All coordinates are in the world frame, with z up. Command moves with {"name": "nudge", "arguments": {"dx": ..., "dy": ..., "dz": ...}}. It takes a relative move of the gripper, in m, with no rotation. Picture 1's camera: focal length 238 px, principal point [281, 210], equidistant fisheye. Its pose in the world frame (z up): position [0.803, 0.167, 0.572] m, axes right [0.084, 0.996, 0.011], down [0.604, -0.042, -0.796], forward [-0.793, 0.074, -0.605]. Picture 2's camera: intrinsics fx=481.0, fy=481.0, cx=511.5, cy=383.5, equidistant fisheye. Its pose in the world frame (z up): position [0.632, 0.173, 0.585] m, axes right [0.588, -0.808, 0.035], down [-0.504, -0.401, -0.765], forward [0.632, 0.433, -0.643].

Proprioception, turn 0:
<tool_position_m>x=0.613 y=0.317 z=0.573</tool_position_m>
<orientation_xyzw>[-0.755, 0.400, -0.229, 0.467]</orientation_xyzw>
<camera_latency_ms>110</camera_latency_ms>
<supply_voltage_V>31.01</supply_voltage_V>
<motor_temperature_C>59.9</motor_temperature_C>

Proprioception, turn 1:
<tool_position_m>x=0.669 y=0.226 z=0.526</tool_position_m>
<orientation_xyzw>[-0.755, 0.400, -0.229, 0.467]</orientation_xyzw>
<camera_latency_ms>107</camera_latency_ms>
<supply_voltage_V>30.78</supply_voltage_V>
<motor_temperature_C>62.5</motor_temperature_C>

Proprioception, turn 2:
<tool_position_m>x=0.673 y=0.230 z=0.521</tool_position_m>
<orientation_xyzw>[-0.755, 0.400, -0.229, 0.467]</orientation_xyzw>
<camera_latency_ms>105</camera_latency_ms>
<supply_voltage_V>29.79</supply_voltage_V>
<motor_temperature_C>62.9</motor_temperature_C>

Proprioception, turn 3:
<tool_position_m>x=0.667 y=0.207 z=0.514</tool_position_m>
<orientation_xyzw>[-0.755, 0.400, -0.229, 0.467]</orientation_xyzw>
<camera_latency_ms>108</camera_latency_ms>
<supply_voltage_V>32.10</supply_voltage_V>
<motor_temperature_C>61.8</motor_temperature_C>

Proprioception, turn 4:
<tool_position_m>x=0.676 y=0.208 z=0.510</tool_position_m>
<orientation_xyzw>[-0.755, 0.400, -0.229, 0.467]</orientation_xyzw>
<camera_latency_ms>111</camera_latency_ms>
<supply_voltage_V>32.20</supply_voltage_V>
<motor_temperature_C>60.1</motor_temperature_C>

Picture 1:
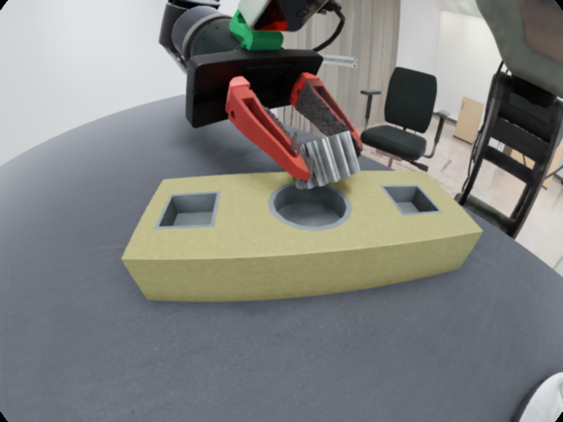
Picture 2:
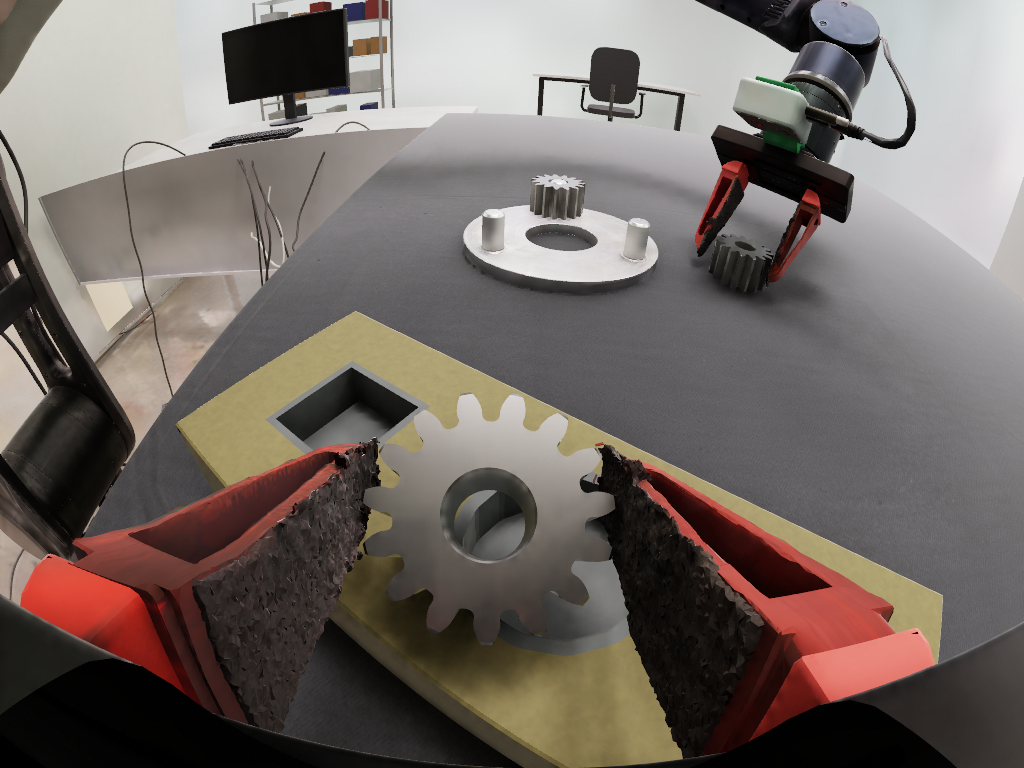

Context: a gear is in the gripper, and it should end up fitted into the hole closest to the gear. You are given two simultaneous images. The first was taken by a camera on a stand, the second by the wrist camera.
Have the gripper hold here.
{"name": "nudge", "arguments": {"dx": 0.000, "dy": 0.000, "dz": 0.000}}

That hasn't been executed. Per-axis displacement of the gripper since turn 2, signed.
x=0.003 y=-0.022 z=-0.011

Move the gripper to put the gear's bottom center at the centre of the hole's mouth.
{"name": "nudge", "arguments": {"dx": 0.010, "dy": -0.013, "dz": -0.011}}

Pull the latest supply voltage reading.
32.20 V
